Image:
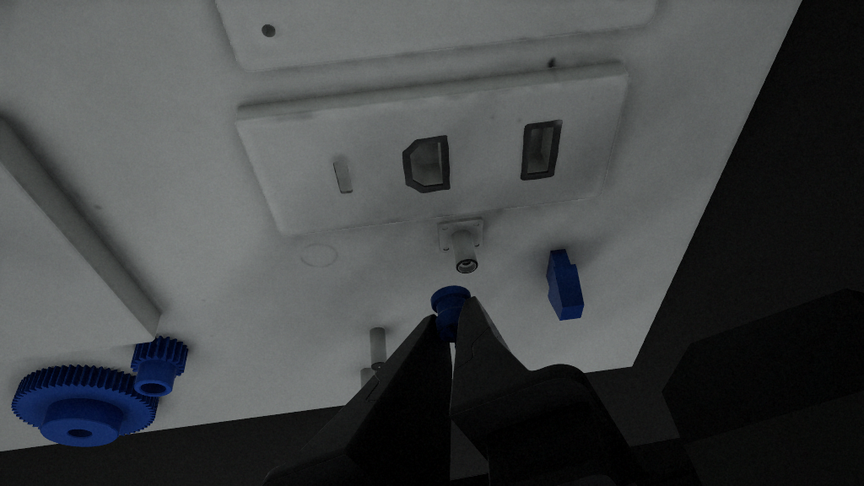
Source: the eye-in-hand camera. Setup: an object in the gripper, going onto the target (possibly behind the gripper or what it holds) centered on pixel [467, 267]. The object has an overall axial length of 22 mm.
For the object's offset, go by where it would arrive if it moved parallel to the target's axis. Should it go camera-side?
No.
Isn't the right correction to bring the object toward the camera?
No
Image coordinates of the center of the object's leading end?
(450, 296)
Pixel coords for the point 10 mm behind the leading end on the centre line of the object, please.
(454, 320)
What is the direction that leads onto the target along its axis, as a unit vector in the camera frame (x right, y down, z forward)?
[-0.11, -0.75, 0.65]
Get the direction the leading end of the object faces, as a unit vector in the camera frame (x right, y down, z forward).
[-0.14, -0.76, 0.64]
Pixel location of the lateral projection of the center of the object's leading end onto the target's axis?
(473, 298)
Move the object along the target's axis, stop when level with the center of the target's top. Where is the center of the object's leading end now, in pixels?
(445, 265)
